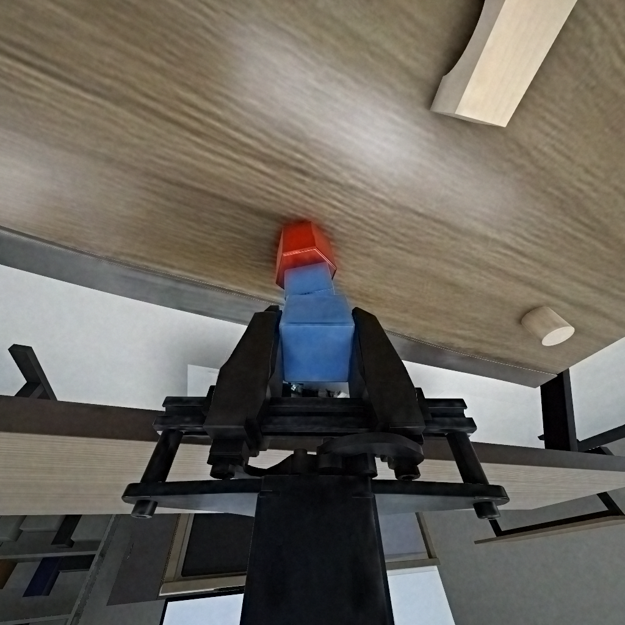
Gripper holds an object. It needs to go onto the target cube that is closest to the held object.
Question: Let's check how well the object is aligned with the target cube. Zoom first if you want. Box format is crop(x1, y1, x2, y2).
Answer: crop(200, 210, 380, 390)
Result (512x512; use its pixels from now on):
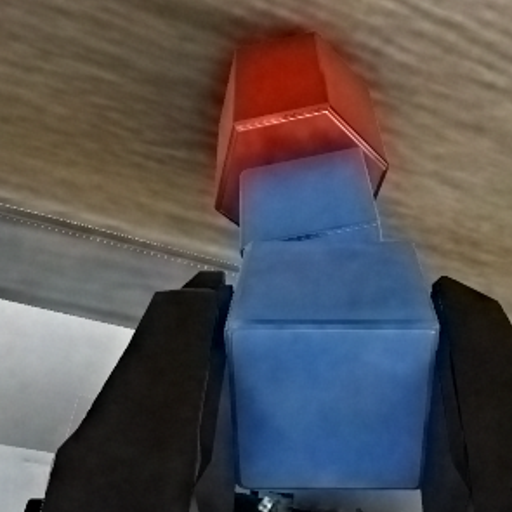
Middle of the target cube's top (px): (321, 291)
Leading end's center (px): (328, 316)
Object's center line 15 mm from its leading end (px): (329, 360)
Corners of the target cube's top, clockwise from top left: (236, 248), (380, 220), (396, 328), (271, 351)
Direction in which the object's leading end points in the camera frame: [0.00, -0.44, 0.90]
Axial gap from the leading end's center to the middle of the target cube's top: 16 mm
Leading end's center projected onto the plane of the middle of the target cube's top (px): (321, 260)

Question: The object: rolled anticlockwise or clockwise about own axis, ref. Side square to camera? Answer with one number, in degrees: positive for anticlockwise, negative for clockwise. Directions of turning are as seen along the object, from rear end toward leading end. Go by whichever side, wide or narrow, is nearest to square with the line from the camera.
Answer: -1.7

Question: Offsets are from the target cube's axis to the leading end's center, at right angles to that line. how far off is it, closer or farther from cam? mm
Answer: closer, 8 mm

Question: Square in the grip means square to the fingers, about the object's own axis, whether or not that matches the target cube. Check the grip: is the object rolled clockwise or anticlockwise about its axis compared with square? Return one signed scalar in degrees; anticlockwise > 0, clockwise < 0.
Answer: 0.3

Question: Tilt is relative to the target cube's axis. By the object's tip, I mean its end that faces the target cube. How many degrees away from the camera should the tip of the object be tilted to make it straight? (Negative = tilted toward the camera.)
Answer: -16.0°

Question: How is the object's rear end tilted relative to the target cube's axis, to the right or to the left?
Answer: Left

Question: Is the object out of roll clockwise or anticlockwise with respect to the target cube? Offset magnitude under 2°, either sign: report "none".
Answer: Clockwise
